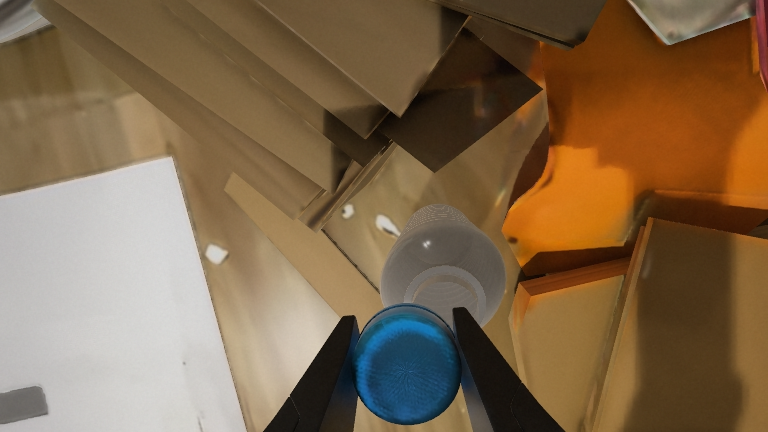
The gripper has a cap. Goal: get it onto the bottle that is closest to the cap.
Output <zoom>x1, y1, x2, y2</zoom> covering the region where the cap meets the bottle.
<zoom>290, 172, 550, 432</zoom>
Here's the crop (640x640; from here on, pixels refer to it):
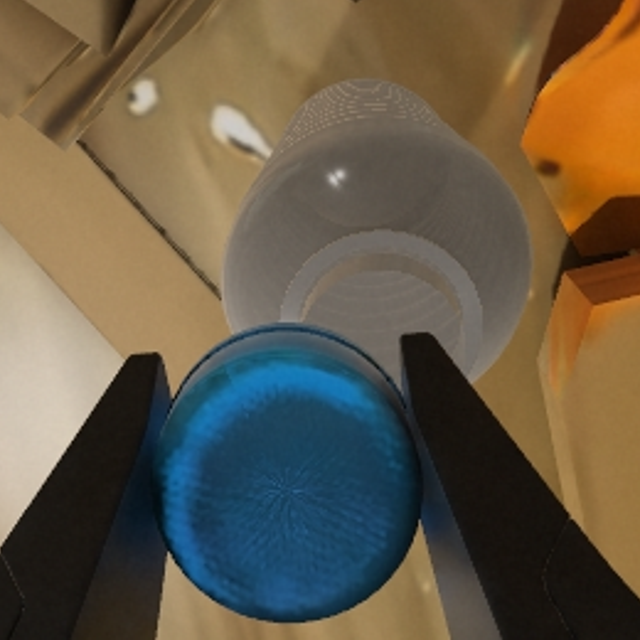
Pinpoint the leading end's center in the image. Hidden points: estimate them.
[289, 448]
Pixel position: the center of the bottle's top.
[381, 350]
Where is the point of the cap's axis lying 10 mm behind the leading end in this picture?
[287, 473]
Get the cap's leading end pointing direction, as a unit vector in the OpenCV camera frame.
[0.07, 0.03, 1.00]
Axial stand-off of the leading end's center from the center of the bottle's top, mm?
32.6 mm
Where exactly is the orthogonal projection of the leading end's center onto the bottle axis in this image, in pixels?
[400, 442]
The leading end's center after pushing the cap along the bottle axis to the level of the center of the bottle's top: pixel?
[291, 355]
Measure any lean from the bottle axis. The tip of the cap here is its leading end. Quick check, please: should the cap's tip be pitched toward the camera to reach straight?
Yes
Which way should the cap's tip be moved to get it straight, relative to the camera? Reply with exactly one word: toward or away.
toward
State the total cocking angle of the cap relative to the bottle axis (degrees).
9.3°
